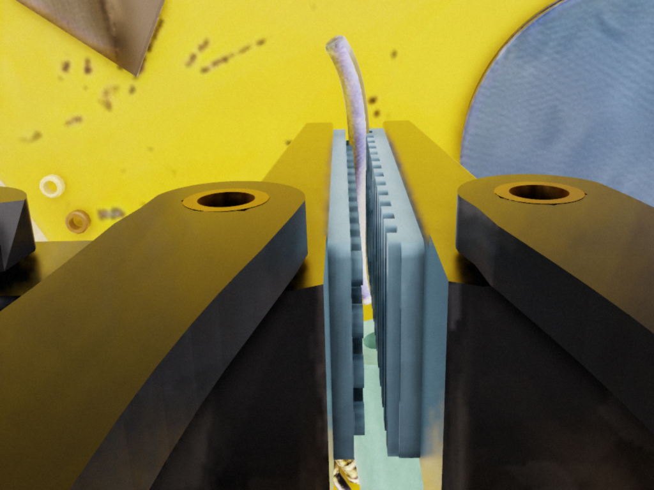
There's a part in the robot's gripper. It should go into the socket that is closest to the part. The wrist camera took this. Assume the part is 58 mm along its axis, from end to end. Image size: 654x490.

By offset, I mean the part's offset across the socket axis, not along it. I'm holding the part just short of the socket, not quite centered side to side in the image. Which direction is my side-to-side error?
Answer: Leftward.
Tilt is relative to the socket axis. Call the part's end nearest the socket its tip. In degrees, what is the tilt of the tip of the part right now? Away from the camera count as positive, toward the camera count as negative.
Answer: +25.8°
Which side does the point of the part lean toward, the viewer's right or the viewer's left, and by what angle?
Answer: The viewer's left, 3.9°
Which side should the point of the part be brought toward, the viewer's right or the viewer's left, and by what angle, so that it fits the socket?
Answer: The viewer's right, 3.9°
